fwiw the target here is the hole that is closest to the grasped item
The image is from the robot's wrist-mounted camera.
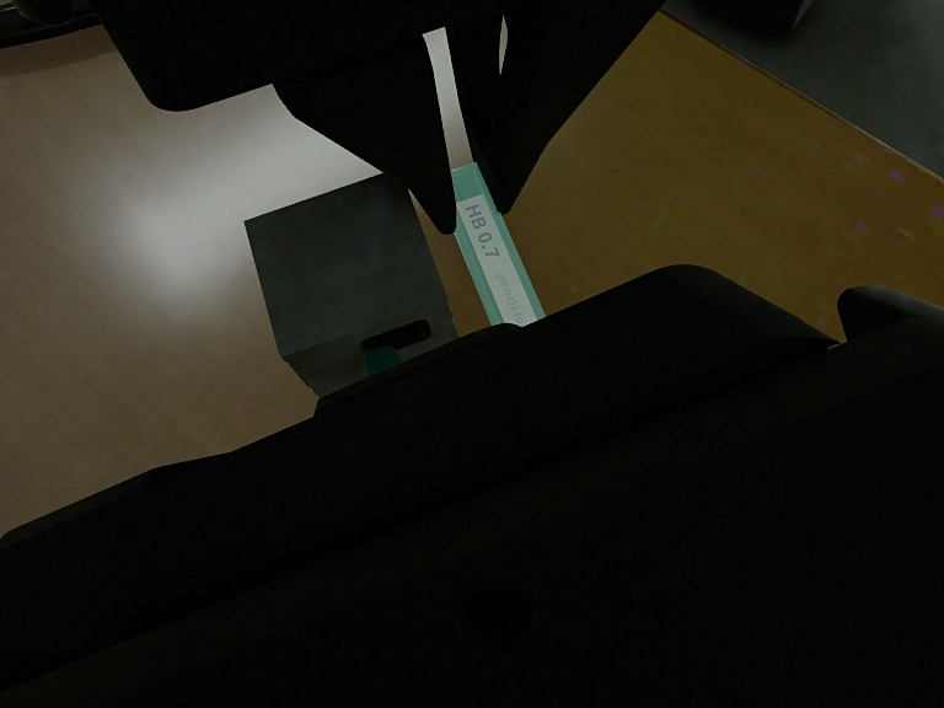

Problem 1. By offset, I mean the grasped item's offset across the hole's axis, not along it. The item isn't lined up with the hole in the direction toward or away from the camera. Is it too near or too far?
Too far
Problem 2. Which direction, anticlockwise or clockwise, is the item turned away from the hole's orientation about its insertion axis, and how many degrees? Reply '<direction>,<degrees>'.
clockwise,14.7
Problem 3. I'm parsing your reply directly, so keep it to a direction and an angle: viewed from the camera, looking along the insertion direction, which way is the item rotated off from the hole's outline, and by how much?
clockwise 14.7°
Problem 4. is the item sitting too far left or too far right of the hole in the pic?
too far left
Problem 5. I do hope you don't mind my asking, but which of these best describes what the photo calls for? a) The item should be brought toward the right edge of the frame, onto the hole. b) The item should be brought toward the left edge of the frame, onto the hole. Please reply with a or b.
a
